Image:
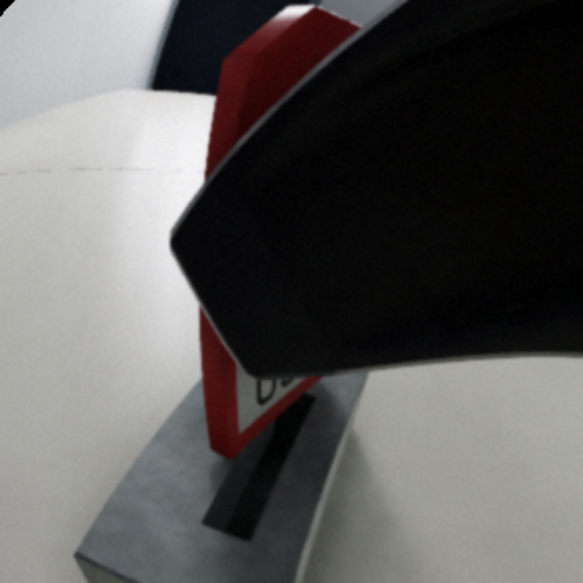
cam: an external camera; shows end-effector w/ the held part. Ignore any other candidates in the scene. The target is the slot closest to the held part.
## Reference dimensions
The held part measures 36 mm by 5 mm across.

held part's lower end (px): (277, 404)
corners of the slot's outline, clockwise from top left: (281, 384), (316, 396), (249, 542), (200, 523)
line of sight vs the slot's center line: 44.5°
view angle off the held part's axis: 52.7°
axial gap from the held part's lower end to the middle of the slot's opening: 2.3 mm
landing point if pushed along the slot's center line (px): (276, 412)
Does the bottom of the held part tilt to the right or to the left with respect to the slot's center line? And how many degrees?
right, 6.3°
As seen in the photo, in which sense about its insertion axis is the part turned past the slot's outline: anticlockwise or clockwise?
clockwise
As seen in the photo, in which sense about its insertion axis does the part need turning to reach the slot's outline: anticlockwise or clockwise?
anticlockwise
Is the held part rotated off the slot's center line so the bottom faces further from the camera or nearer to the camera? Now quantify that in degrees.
nearer, 2.1°
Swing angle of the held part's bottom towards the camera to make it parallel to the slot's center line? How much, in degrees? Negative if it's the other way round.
-2.1
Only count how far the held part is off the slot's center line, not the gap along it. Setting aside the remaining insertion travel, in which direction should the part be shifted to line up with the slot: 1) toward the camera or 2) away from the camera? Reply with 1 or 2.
1
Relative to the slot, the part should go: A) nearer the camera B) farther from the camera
A
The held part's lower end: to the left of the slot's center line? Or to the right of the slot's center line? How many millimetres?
right, 1.2 mm
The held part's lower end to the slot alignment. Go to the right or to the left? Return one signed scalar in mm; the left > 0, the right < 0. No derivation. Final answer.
+1.2
